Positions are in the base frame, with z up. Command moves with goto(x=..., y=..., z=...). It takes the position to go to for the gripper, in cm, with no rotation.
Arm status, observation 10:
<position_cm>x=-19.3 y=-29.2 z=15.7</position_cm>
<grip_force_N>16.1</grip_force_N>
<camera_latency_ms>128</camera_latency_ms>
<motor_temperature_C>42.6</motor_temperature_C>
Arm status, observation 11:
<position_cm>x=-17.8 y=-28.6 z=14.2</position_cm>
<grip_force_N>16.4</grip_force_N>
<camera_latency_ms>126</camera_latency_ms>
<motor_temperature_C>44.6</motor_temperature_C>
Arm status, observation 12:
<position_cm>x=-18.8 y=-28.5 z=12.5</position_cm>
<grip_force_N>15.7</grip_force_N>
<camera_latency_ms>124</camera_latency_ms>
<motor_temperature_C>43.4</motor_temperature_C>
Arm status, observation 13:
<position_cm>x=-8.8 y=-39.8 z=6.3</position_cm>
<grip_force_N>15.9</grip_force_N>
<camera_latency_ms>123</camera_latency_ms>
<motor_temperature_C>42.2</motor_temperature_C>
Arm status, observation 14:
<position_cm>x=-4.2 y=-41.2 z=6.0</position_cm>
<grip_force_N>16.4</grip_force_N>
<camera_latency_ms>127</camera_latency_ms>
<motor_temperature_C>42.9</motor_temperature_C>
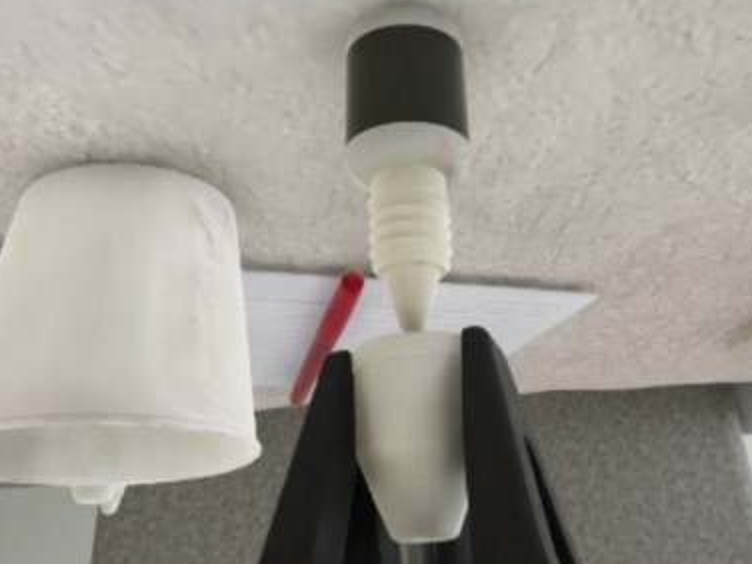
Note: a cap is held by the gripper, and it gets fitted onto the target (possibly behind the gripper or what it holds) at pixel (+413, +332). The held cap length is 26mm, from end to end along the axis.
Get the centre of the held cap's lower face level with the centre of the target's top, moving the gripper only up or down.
goto(x=-4.2, y=-41.2, z=5.7)

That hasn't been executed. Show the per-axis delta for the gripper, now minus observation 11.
x=13.6 y=-12.6 z=-8.2
